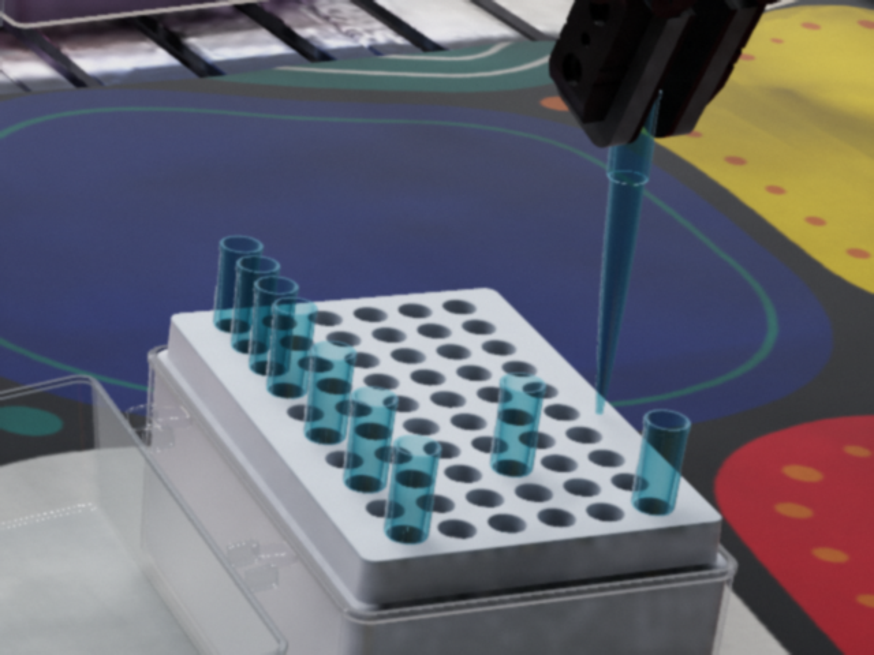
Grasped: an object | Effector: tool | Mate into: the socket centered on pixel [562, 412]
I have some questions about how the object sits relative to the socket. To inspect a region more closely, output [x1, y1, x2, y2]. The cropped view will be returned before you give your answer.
[500, 240, 700, 440]
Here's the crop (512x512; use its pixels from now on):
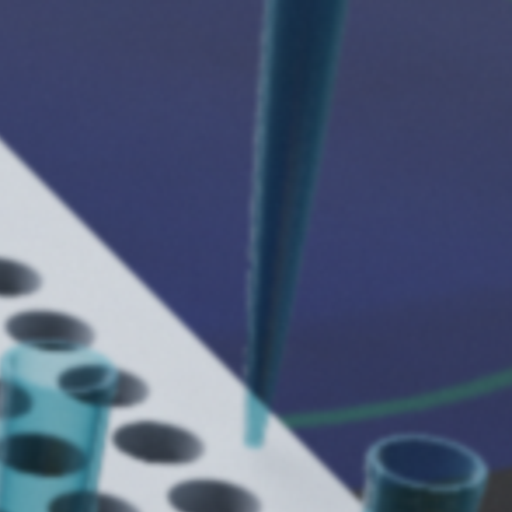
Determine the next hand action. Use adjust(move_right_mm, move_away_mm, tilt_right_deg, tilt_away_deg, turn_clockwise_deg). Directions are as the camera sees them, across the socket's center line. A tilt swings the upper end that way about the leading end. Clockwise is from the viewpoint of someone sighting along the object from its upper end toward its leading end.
adjust(-7.6, -1.3, 1, -2, 0)
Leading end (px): [253, 445]
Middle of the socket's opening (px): [159, 442]
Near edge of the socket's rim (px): [156, 462]
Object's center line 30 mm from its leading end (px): [295, 100]
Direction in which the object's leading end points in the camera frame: [-0.09, 0.92, 0.38]
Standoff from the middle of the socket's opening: 0.2 mm
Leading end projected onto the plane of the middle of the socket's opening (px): [252, 448]
